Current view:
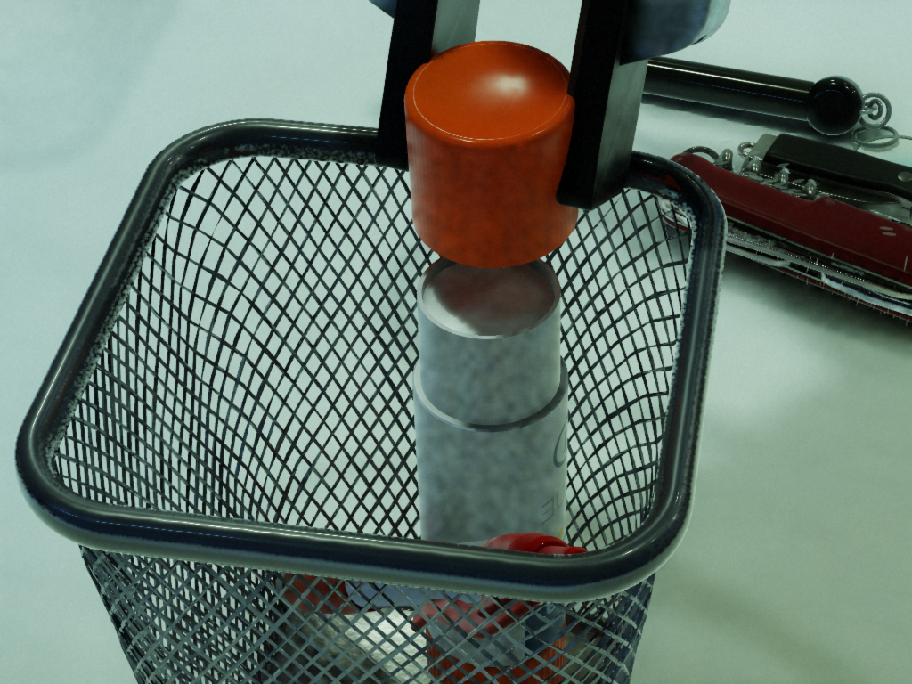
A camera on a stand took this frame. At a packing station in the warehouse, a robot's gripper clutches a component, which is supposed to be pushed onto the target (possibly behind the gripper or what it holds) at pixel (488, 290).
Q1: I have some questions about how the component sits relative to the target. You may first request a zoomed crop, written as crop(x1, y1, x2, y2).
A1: crop(330, 0, 770, 440)
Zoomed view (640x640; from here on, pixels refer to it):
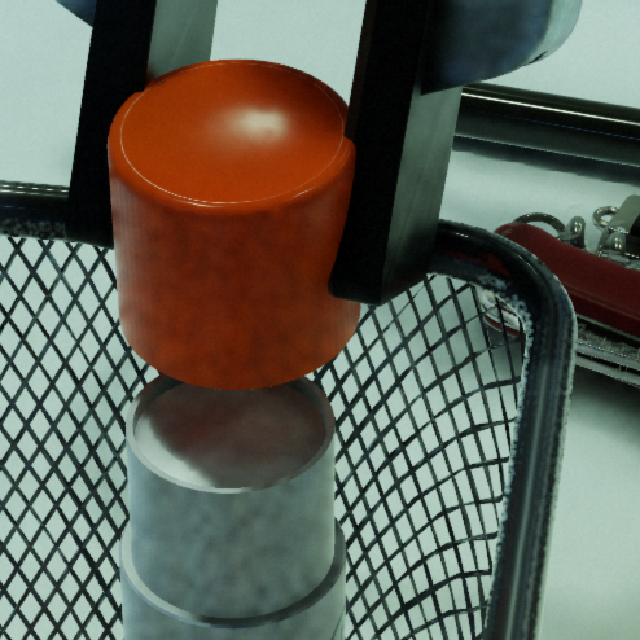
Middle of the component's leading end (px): [239, 308]
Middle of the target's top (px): [230, 422]
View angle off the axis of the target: 50°
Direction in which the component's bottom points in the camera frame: [0.04, 0.70, 0.71]
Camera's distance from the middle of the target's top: 33.2 cm
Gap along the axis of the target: 10.1 mm
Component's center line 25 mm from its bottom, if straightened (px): [237, 123]
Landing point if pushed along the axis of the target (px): [240, 378]

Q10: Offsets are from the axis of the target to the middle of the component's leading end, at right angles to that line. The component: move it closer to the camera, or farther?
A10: Closer

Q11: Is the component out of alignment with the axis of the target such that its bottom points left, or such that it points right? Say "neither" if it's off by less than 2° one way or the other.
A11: neither

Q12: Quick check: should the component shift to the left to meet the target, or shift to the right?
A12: It should shift to the left.

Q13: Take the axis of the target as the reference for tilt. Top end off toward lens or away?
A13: toward

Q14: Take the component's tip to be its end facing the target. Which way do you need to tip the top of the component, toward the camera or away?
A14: away
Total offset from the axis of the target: 7.8 mm
